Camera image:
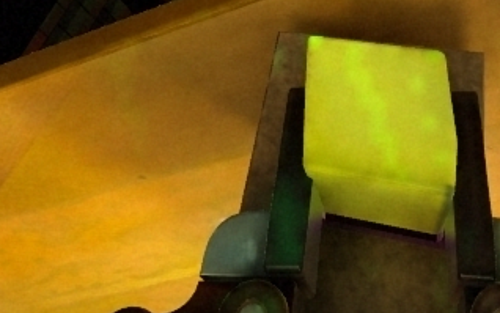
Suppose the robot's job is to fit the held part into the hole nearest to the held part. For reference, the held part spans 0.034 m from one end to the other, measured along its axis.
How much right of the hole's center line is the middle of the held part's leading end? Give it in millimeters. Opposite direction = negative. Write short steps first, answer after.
Leading end at (377, 162), hole at (379, 167)
Gap along the axis ≈ 6.9 mm
Pushed straight in, it lands at (377, 169)
Its miss has a component of 2.4 px left
Scale that way ≈ 3.97 px/mm
Offset = 2.4 / 3.97 = 0.6 mm
=> -0.6
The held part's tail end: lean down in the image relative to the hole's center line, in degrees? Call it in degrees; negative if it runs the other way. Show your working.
Leading end at (377, 162)
30 mm back along its center line: (375, 116)
If it were straight, that would be at (378, 126)
The difference has a component of 10.3 px up in the image
At about 4.95 px/mm, that's 10.3 / 4.95 = 2.1 mm
Its tail end leans asin(2.1 / 30) = 4° that way, so its leading end points down in the image
=> -4
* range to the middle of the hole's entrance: 16.1 cm
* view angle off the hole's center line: 13°
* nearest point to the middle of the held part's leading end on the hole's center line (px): (380, 161)
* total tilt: 4°
